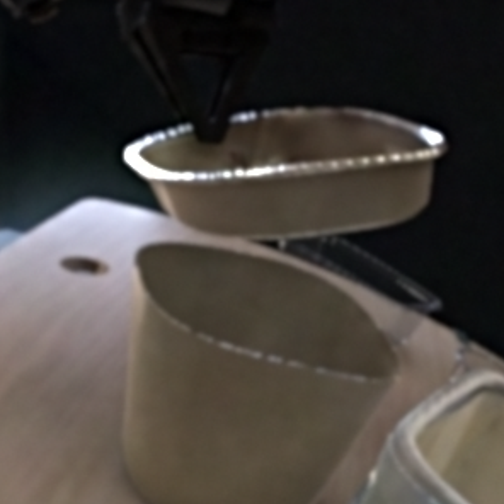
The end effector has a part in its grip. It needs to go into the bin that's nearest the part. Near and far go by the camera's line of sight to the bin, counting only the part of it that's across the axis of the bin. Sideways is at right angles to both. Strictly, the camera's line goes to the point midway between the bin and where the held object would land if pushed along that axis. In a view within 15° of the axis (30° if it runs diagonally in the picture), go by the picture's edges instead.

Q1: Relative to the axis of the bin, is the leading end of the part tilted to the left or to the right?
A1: Right
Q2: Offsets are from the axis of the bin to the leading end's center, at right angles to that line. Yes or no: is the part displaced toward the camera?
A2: No
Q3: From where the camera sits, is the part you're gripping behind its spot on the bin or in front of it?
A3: Behind
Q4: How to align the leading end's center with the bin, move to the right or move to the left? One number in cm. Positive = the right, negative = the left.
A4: 0.36
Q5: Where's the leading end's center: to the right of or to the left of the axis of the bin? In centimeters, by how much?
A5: Left, 0.36 cm
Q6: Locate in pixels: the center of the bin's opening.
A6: (269, 299)
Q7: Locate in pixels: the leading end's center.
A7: (291, 197)
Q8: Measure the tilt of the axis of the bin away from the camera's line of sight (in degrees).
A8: 69 deg
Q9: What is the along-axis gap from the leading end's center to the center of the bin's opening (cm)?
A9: 5.84 cm
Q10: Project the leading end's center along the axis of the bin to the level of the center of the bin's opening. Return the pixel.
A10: (265, 290)
